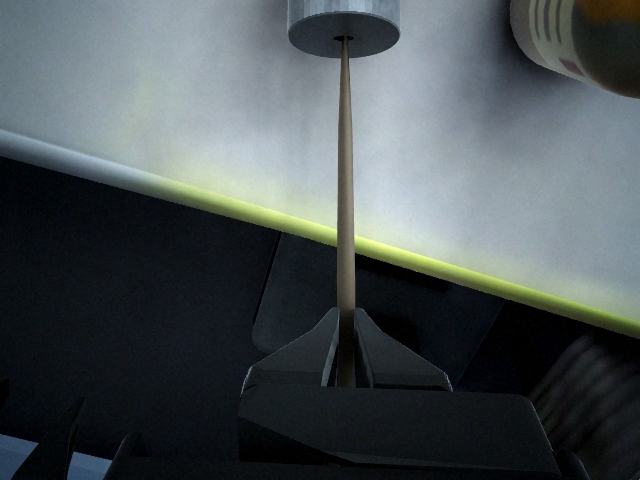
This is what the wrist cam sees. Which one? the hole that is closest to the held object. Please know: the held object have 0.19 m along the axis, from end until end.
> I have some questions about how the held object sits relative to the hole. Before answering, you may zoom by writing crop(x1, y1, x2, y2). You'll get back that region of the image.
crop(300, 20, 400, 120)
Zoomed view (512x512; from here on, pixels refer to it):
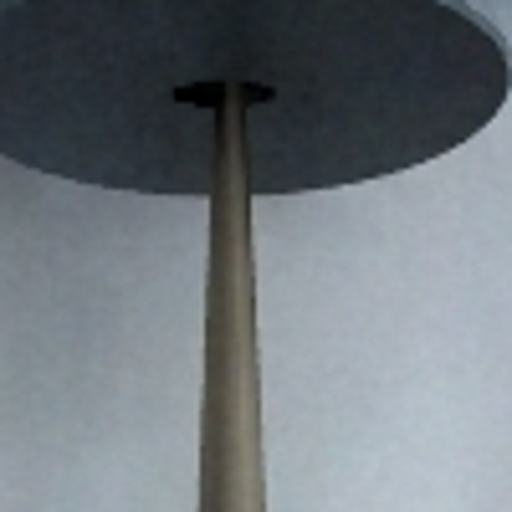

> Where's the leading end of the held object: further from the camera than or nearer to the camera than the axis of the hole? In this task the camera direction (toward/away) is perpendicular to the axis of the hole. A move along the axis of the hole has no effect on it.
Nearer

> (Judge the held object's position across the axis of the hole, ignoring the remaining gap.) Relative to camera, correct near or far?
Far

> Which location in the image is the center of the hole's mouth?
(223, 94)

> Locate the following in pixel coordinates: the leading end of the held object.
(229, 86)

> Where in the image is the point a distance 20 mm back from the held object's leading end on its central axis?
(231, 356)

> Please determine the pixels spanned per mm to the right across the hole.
13.0

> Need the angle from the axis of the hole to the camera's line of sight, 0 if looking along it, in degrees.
68

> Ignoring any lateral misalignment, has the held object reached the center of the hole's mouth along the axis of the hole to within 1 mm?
Yes

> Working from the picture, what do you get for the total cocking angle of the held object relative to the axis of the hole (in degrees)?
5
